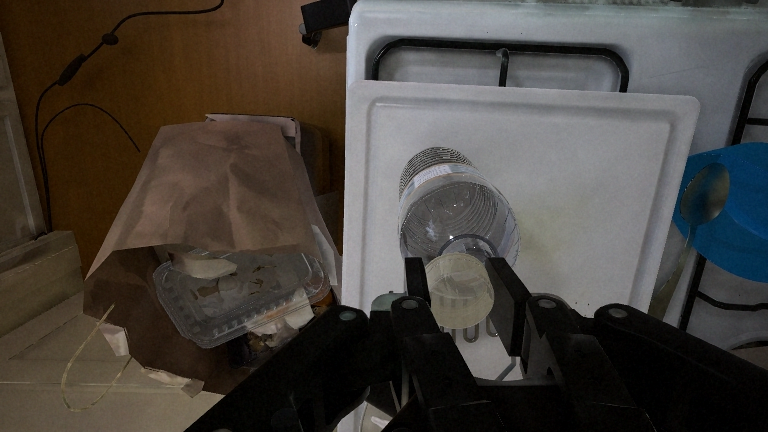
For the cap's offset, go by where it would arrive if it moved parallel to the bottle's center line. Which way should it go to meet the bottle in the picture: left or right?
Right
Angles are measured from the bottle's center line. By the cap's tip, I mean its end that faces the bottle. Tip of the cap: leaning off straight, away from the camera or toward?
Toward
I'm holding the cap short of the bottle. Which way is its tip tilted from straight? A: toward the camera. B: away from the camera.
A
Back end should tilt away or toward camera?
toward
